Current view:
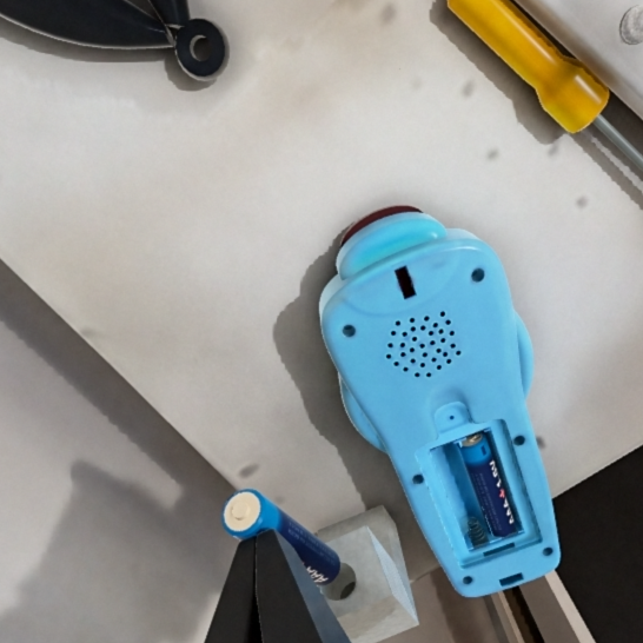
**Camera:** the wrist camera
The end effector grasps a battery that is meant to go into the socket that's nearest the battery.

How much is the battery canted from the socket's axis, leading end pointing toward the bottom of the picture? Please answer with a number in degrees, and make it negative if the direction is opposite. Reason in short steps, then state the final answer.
Leading end at (322, 566)
30 mm back along its center line: (274, 533)
If it were straight, that would be at (283, 530)
The difference has a component of 1.5 px toward the bottom of the picture
At about 4.02 px/mm, that's 1.5 / 4.02 = 0.4 mm
Its tail end leans asin(0.4 / 30) = 1° that way, so its leading end points toward the top of the picture
=> -1
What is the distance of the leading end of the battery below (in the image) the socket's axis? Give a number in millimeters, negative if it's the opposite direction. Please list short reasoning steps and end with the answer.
Leading end at (322, 566), socket at (337, 581)
Gap along the axis ≈ 23.1 mm
Pushed straight in, it lands at (346, 588)
Its miss has a component of 7.8 px toward the bottom of the picture
Scale that way ≈ 3.19 px/mm
Offset = 7.8 / 3.19 = 2.4 mm
=> 2.4
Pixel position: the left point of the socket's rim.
(319, 582)
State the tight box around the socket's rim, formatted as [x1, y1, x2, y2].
[319, 562, 356, 600]
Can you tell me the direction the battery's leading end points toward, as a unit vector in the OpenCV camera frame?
[0.38, 0.43, 0.81]
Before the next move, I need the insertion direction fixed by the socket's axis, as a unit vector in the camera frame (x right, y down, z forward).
[0.31, 0.46, 0.83]
